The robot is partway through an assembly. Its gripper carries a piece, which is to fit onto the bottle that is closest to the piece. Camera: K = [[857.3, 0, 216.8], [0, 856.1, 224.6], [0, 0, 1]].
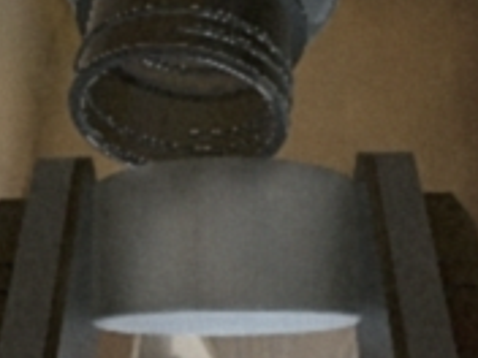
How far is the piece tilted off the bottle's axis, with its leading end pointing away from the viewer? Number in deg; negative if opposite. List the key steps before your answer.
If it were straight, the piece would be seen about 60° from end-on
It's seen about 76° from end-on
Its tail end leans 76 - 60 = 16° away from the viewer, so its leading end points toward the viewer
Answer: -16

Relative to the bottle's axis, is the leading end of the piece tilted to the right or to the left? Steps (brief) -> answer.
Leading end at [224, 192]
10 mm back along its center line: [225, 263]
If it were straight, that would be at [217, 256]
The difference has a component of 9.3 px to the right
At about 7.35 px/mm, that's 9.3 / 7.35 = 1.3 mm
Its tail end leans asin(1.3 / 10) = 7° that way, so its leading end points to the left
Answer: Left
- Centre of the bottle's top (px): [177, 124]
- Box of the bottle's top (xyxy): [66, 51, 288, 183]
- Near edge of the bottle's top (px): [183, 52]
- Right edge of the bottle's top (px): [288, 139]
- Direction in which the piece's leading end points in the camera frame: [-0.01, -0.98, 0.20]
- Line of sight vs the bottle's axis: 56°
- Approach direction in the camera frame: [0.10, -0.88, 0.47]
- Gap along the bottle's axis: 10.9 mm
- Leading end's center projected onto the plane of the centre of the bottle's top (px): [231, 128]
